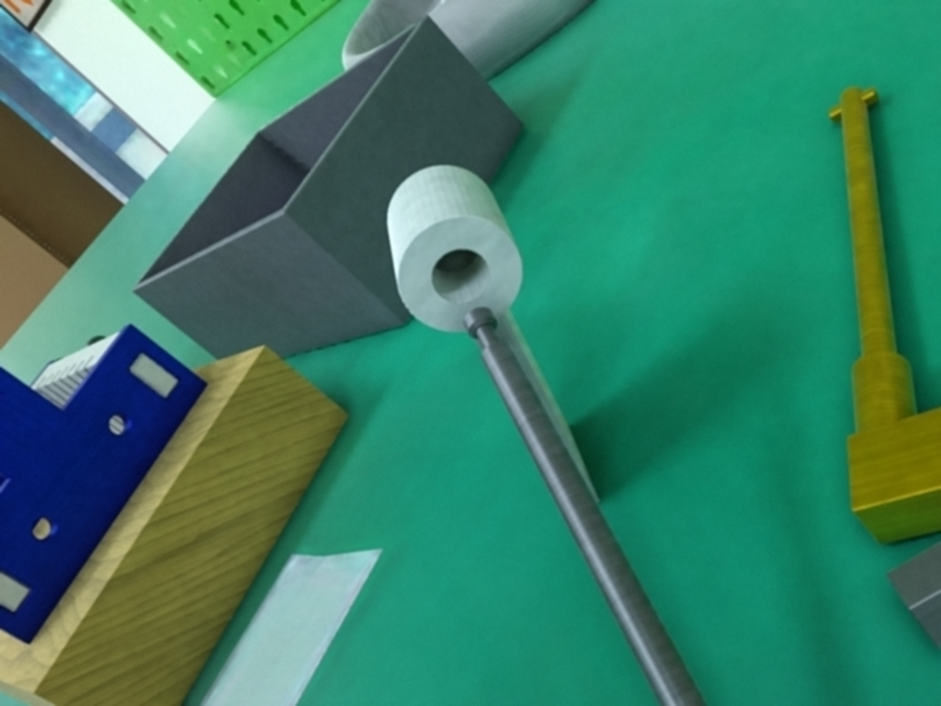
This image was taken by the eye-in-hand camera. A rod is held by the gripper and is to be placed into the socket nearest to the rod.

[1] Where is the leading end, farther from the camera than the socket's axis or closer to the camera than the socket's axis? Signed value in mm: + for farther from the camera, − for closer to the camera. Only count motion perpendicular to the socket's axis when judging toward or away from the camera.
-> 7.4
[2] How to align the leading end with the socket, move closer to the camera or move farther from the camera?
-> Closer
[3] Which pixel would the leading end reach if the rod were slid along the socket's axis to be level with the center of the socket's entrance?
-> (474, 308)
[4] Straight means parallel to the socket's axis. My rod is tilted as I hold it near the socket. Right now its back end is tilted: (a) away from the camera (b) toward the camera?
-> a
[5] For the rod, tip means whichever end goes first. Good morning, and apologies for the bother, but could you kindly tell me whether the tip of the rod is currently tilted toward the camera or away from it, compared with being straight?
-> Toward
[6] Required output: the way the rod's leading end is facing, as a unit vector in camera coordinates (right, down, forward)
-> [-0.35, -0.70, 0.63]
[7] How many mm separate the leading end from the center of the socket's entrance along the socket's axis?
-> 3.3 mm
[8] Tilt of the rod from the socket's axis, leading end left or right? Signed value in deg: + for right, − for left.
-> -8
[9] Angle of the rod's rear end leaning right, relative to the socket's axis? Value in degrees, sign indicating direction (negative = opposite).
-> 8
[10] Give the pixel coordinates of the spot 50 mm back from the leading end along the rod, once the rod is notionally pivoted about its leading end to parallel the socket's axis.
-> (523, 463)
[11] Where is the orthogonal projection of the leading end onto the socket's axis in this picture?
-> (462, 283)
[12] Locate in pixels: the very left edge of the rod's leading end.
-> (462, 322)
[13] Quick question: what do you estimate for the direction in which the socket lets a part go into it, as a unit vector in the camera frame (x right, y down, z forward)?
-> [-0.13, -0.47, 0.88]
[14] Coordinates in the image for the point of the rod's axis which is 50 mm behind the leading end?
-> (588, 526)
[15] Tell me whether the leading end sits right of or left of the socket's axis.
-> Right
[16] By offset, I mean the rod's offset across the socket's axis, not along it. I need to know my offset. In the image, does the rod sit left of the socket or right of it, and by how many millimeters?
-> Right of it, 0.6 mm
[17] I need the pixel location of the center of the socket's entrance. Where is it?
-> (460, 276)
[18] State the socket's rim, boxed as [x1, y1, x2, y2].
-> [431, 248, 489, 302]
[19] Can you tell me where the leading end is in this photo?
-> (476, 315)
